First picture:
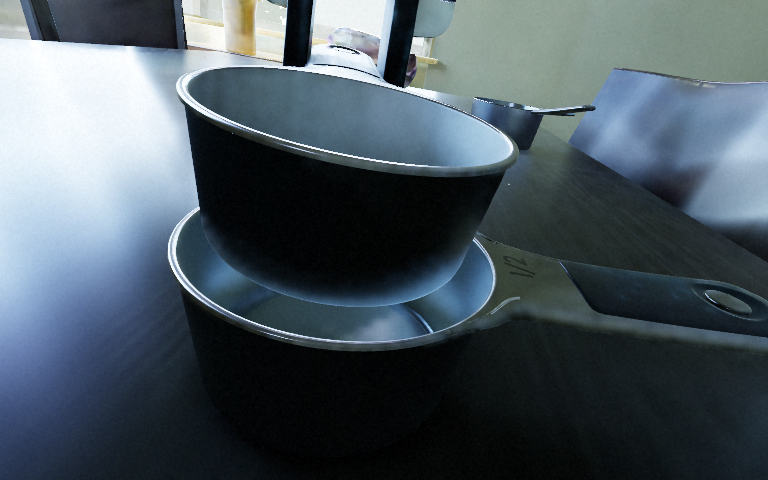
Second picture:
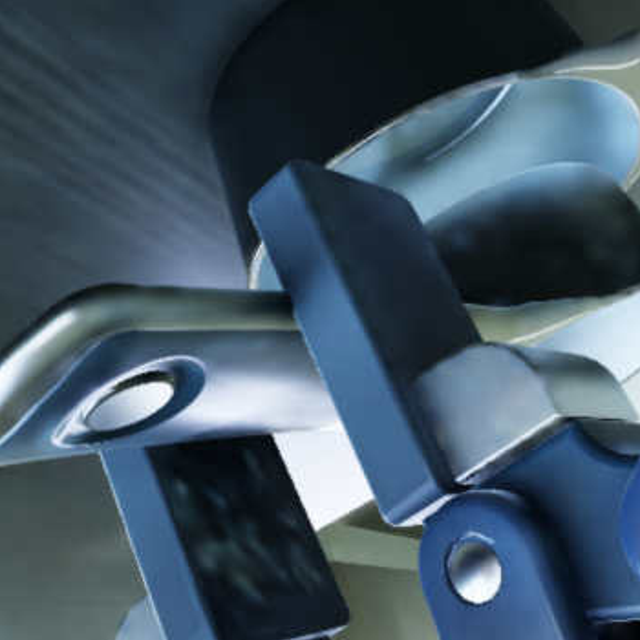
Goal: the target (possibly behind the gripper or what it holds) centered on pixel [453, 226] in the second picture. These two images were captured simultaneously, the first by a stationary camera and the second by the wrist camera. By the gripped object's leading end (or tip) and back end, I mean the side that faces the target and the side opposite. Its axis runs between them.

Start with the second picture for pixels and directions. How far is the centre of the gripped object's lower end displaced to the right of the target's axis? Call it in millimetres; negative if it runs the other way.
0.2

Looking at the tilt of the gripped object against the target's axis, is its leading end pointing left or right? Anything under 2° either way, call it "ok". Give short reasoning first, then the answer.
Leading end at [473, 260]
10 mm back along its center line: [502, 308]
If it were straight, that would be at [499, 308]
The difference has a component of 3.7 px right
At about 6.02 px/mm, that's 3.7 / 6.02 = 0.6 mm
Its back end leans asin(0.6 / 10) = 3° that way, so its leading end points left
Answer: Left

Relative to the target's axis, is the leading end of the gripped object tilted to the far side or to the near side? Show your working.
Leading end at [473, 260]
10 mm back along its center line: [502, 308]
If it were straight, that would be at [499, 308]
The difference has a component of 1.4 px to the far side
At about 2.21 px/mm, that's 1.4 / 2.21 = 0.6 mm
Its back end leans asin(0.6 / 10) = 3° that way, so its leading end points to the near side
Answer: Near side

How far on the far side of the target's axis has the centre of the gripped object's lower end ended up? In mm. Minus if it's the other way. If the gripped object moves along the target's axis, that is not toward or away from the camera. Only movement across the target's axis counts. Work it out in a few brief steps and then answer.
The second picture: leading end at [473, 260], target at [453, 226]
The first picture: leading end at [339, 227], target at [344, 237]
Let g be the gap along the axis, d the offset away from the second picture's camera, and s the offset to the right in the second picture
s ≈ 0.2 mm
In the second picture it looks 6.7 mm out along the axis: 0.89 g + 0.45 d = 6.7
In the first picture it looks 2.0 mm out along the axis: 0.9 g - 0.43 d - 0.13 s = 2.0
Solving: g = 4.8 mm, d = 5.4 mm
Answer: 5.4
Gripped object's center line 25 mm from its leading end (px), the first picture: [359, 110]
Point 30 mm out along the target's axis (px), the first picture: [362, 103]
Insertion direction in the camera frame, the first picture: [-0.16, 0.88, 0.44]
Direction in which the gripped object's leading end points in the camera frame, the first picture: [-0.20, 0.84, 0.50]
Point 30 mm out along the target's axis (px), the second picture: [534, 378]
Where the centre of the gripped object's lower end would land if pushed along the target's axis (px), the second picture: [461, 238]
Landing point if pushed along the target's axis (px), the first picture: [337, 246]
